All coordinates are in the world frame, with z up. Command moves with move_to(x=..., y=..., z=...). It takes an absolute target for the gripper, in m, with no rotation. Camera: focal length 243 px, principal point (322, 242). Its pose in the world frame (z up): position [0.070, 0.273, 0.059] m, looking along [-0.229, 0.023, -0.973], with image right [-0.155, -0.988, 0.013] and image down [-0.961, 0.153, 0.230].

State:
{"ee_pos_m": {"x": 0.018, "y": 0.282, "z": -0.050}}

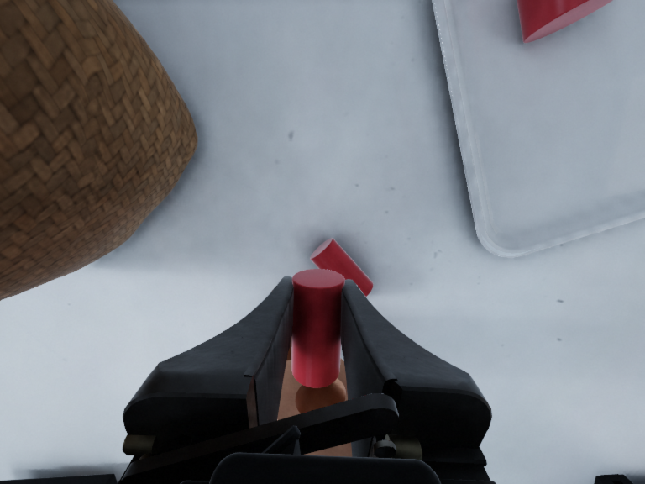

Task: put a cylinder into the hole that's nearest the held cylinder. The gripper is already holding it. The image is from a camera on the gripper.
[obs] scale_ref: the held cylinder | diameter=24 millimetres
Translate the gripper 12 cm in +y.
move_to(x=0.018, y=0.402, z=-0.050)
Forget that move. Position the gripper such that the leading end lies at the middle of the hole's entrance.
move_to(x=0.004, y=0.282, z=-0.048)
